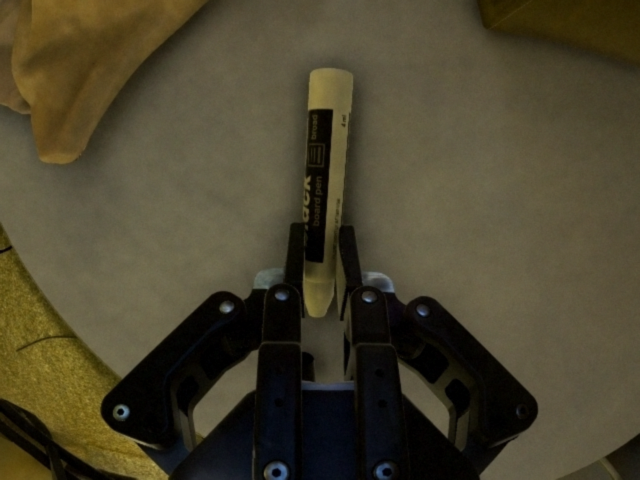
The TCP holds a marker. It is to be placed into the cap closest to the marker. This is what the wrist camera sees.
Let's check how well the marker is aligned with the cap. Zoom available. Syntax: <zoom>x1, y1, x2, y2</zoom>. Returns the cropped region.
<zoom>190, 260, 380, 450</zoom>
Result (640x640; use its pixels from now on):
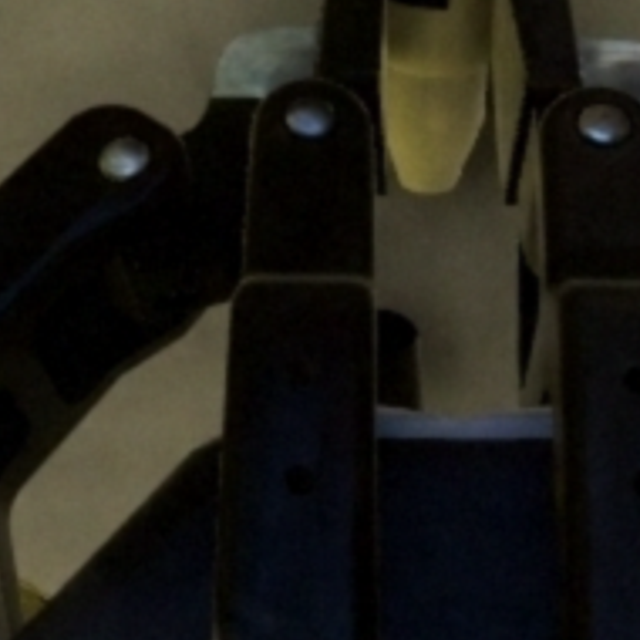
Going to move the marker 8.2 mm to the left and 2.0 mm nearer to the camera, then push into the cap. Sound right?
Yes. It's already straight, so go ahead.
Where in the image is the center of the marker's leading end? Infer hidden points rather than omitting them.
(427, 180)
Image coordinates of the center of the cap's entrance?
(369, 335)
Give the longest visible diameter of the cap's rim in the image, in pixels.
95 px
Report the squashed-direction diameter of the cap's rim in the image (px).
51 px
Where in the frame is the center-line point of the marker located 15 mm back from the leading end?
(433, 83)
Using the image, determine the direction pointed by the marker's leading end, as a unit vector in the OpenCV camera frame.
[-0.06, 0.97, 0.24]
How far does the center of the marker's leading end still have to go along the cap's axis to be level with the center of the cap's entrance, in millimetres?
25.4 mm
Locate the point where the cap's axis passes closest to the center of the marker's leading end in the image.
(369, 185)
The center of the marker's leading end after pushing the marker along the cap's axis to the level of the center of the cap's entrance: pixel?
(423, 328)
